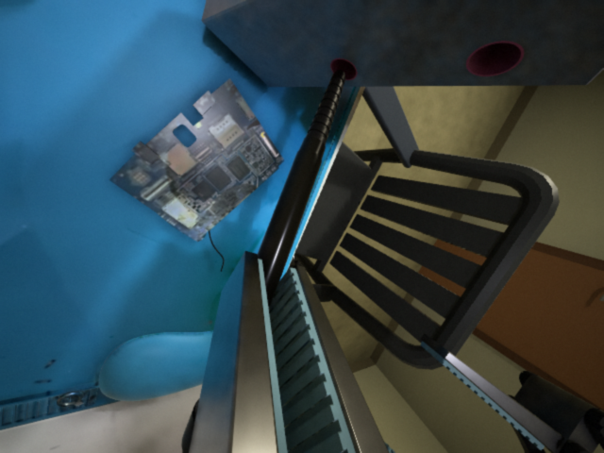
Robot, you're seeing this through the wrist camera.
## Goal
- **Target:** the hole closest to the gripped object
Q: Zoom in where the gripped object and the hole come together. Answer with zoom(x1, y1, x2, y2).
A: zoom(290, 30, 400, 140)
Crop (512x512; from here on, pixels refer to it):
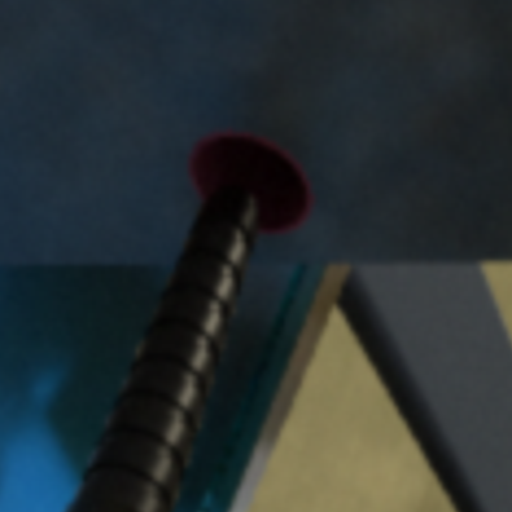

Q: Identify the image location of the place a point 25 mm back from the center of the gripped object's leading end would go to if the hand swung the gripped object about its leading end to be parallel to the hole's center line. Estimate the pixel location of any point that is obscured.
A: (138, 461)

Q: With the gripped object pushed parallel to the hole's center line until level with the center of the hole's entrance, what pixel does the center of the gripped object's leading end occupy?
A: (238, 195)

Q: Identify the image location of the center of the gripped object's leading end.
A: (233, 209)

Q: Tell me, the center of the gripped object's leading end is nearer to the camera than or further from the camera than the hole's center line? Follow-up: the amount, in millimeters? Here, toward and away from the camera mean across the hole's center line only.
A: Further, 2.1 mm

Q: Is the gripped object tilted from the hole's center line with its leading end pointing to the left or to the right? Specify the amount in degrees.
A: Left, 0.5°

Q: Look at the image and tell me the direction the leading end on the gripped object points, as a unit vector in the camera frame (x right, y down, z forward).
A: [0.34, -0.94, 0.08]

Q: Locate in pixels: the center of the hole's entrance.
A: (249, 185)

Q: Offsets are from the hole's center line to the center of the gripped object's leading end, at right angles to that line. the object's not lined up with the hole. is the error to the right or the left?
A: to the left

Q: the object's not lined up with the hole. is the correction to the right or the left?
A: to the right

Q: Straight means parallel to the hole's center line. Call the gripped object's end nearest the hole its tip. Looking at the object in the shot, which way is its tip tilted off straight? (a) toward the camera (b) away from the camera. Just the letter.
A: b

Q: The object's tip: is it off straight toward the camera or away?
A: Away, by 15.3°.

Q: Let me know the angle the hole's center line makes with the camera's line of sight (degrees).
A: 59.3°
